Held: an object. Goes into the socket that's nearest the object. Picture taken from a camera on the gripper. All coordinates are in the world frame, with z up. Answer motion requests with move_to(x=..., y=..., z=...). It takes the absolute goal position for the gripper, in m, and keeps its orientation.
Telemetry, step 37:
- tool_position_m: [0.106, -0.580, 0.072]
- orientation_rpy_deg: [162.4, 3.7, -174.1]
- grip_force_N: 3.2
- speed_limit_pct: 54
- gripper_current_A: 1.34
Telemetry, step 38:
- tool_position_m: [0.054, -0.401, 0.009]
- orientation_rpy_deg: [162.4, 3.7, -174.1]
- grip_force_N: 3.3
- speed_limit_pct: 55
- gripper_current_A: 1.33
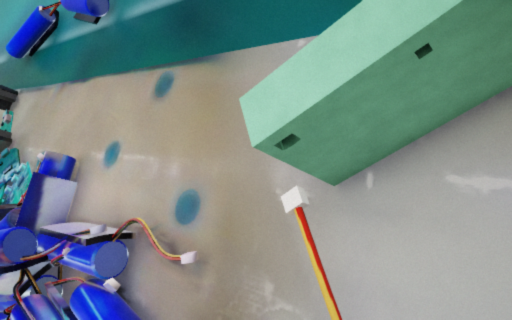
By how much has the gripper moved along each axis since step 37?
[-0.052, 0.179, -0.063]

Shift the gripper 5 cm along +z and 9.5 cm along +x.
move_to(x=0.149, y=-0.401, z=0.059)

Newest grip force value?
3.3 N
